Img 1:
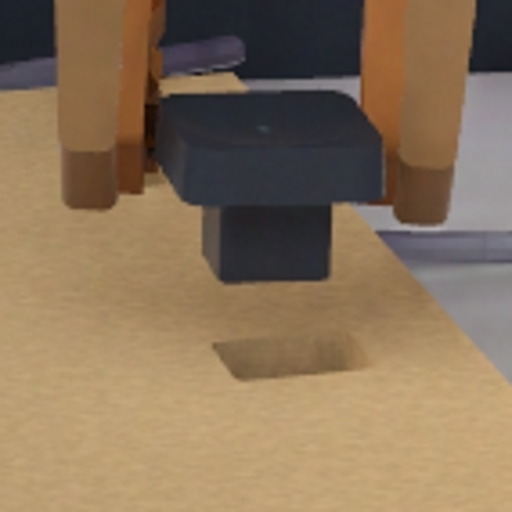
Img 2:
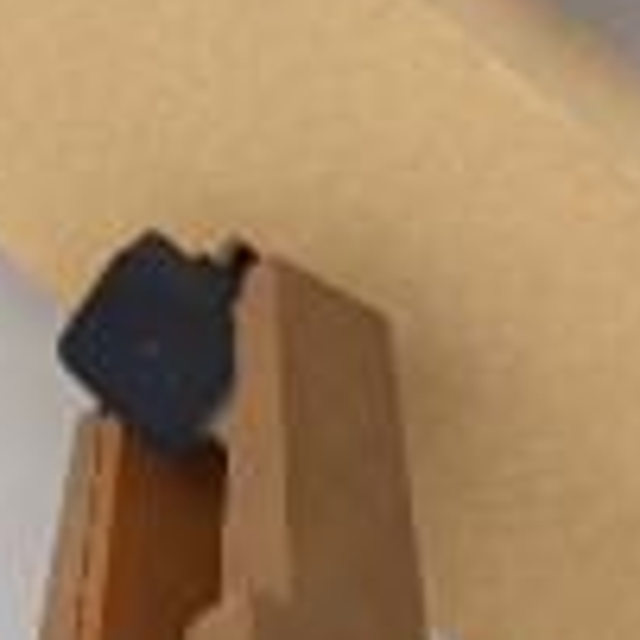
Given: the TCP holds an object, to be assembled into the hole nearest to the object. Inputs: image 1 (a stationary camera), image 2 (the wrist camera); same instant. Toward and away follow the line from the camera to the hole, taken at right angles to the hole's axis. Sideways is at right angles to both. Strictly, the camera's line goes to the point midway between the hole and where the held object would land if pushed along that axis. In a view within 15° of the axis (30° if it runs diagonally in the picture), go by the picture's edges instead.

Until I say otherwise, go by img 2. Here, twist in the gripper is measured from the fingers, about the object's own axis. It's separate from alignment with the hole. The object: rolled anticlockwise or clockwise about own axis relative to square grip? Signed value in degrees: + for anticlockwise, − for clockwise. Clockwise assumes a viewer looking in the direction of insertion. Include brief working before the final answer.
Across its leading end, its midline runs from (179, 279) to (244, 340)
Square in the fingers, that would run from (184, 273) to (239, 345)
So it's rolled about 12° anticlockwise
So: 12
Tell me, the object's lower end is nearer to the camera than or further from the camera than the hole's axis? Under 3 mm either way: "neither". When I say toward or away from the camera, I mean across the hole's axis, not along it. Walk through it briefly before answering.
Img 2: leading end at (211, 309), hole at (245, 306)
Img 1: leading end at (265, 264), hole at (292, 355)
Let g be the gap along the axis, d the offset away from img 2's camera, and s the offset downward in img 2
s ≈ -1.8 mm
In img 2 it looks 2.7 mm out along the axis: 0.54 g + 0.84 d + 0.01 s = 2.7
In img 1 it looks 7.0 mm out along the axis: 0.96 g - 0.02 d + 0.29 s = 7.0
Solving: g = 7.8 mm, d = -1.8 mm
So: neither
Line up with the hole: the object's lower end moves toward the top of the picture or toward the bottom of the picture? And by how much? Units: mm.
1.8 mm down
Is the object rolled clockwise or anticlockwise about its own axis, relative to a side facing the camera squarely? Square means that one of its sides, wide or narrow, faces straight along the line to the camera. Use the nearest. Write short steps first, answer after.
Across its leading end, its midline runs from (179, 279) to (244, 340)
Square to the camera, that would run from (186, 271) to (237, 347)
So it's rolled about 17° anticlockwise
So: anticlockwise
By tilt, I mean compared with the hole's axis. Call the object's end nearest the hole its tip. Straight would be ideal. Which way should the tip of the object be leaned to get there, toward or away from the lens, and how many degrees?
Away from the lens, 4°
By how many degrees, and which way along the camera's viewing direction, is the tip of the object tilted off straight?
4° toward the camera
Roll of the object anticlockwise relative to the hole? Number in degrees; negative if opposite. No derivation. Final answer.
-1
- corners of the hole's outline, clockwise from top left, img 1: (208, 342), (346, 329), (377, 368), (236, 382)
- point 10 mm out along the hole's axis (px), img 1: (288, 229)
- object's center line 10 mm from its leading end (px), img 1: (269, 138)
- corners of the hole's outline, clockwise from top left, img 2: (231, 231), (315, 302), (260, 380), (178, 310)
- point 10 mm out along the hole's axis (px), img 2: (200, 342)
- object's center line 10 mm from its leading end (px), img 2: (155, 348)
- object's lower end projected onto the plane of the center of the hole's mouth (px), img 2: (246, 282)
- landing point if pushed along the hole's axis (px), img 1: (269, 362)
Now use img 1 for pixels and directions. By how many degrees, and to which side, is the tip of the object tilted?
4° to the left
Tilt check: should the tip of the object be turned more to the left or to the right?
right
